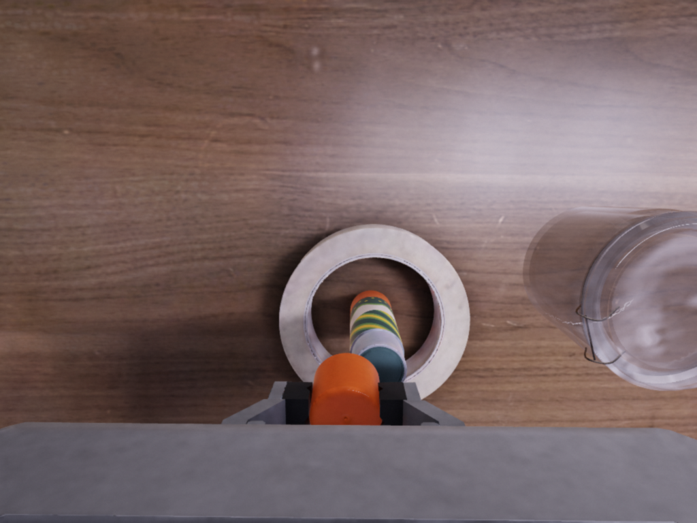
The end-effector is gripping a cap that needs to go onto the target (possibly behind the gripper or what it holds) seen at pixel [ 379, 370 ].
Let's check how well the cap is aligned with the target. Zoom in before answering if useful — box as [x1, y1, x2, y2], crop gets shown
[240, 260, 440, 460]
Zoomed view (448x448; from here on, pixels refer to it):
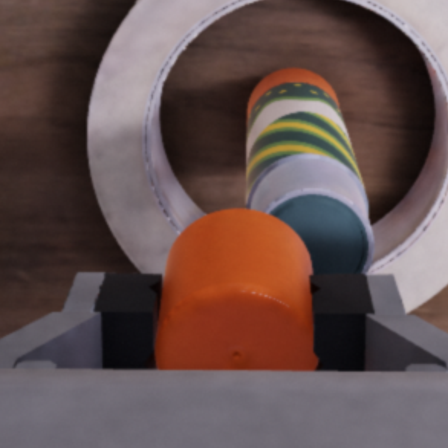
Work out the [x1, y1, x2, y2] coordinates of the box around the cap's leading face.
[166, 208, 311, 335]
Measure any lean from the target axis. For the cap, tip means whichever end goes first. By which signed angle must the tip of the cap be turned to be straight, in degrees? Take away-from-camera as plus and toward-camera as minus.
+8°
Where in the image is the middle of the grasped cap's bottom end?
(238, 273)
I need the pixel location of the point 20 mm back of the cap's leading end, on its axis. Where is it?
(237, 341)
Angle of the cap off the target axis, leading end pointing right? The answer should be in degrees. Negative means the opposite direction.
1
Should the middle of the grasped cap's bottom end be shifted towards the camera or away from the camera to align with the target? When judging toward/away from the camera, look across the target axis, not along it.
Away
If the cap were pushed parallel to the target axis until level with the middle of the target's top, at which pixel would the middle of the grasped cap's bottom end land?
(239, 239)
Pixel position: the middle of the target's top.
(312, 248)
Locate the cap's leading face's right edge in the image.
(312, 269)
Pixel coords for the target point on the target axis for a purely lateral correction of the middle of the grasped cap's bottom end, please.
(317, 282)
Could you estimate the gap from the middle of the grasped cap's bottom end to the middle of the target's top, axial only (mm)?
15.5 mm
